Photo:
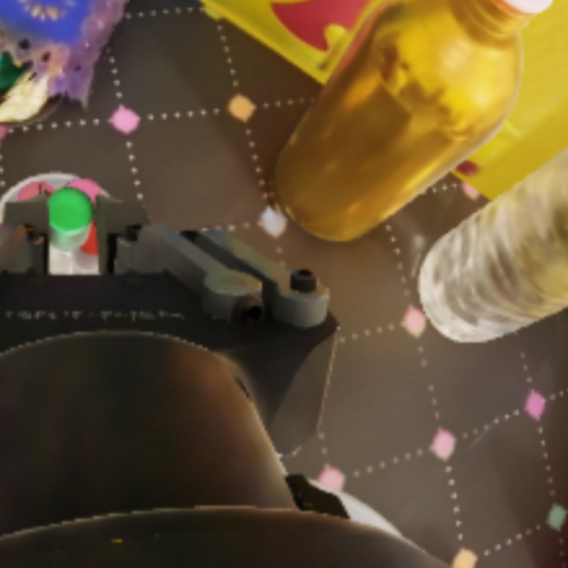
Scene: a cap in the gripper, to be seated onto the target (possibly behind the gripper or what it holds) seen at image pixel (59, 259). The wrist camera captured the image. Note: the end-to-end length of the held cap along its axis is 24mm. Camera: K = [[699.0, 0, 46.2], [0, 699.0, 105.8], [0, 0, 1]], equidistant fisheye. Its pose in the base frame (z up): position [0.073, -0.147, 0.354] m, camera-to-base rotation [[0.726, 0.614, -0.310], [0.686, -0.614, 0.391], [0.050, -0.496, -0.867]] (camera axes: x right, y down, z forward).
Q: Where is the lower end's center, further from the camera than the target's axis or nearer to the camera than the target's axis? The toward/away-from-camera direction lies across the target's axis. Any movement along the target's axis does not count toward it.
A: further

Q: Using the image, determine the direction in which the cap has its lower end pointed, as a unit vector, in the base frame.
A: [-0.02, 0.07, -1.00]

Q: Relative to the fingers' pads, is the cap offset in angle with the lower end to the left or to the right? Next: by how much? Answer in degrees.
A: 0°

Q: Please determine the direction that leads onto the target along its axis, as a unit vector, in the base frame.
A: [0.00, 0.00, -1.00]

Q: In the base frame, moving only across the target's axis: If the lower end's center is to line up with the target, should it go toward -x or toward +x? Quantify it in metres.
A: 0.0010 m +x
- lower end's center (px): (66, 229)
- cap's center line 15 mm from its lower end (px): (68, 216)
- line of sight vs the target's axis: 18°
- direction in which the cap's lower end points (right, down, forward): [-0.02, 0.44, 0.90]

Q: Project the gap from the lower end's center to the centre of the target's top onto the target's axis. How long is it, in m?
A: Unclear at this size: probably 0.0210 to 0.0500 m. A closer look would help.
